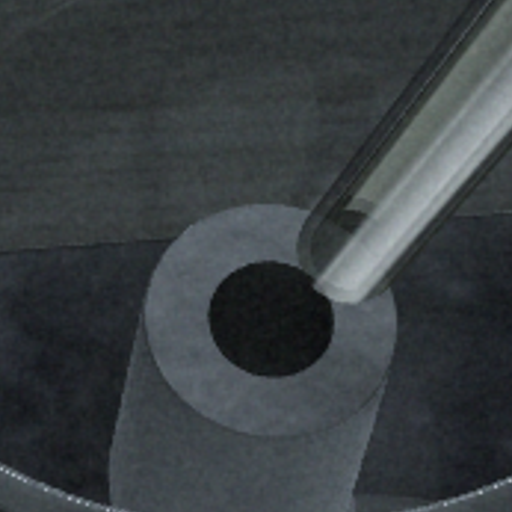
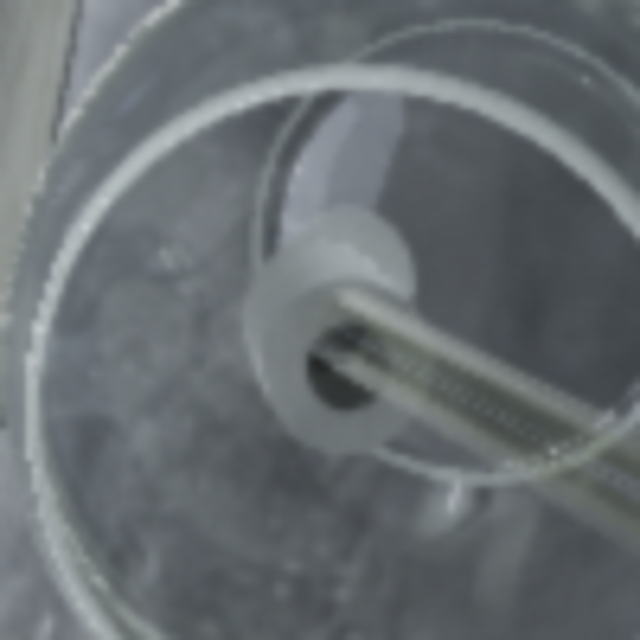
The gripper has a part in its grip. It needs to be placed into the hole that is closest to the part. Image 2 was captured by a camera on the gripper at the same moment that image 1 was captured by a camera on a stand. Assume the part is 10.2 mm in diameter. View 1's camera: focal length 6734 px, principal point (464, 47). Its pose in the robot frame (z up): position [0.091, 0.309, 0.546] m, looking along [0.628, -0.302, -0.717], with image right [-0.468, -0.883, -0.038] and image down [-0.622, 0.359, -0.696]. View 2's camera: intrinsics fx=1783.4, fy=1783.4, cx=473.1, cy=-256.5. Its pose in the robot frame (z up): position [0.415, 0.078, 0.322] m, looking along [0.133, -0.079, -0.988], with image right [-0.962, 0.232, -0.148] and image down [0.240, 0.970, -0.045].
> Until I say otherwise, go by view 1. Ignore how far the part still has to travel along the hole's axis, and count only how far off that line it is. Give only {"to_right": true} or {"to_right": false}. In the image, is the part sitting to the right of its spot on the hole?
{"to_right": true}
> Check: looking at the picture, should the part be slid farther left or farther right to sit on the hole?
Farther left
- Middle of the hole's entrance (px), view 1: (271, 319)
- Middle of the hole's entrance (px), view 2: (349, 366)
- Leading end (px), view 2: (343, 327)
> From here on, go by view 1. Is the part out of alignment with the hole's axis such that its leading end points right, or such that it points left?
Left
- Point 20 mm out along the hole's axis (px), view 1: (293, 234)
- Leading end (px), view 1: (350, 250)
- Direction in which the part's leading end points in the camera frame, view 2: [-0.43, 0.09, 0.90]
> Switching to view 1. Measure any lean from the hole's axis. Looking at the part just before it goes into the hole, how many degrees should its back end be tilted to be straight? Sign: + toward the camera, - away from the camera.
-13°
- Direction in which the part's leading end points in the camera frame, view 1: [-0.15, 0.20, 0.97]
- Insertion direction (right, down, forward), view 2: [-0.20, 0.13, 0.97]
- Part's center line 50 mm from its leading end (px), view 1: (427, 154)
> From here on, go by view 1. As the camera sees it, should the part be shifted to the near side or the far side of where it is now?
the near side
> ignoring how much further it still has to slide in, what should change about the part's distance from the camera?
make it closer
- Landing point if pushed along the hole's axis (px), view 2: (335, 315)
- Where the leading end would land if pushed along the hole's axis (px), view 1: (339, 287)
